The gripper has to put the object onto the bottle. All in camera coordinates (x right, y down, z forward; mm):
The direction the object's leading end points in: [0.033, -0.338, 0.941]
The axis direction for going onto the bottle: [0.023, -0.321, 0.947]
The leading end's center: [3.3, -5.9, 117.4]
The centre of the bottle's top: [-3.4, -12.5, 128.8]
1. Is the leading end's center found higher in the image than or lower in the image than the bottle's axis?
lower

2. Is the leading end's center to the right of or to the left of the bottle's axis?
right

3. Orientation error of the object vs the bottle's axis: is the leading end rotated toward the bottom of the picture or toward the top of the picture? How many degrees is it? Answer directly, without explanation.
up, 1°

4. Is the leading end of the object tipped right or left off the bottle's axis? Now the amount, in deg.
right, 1°
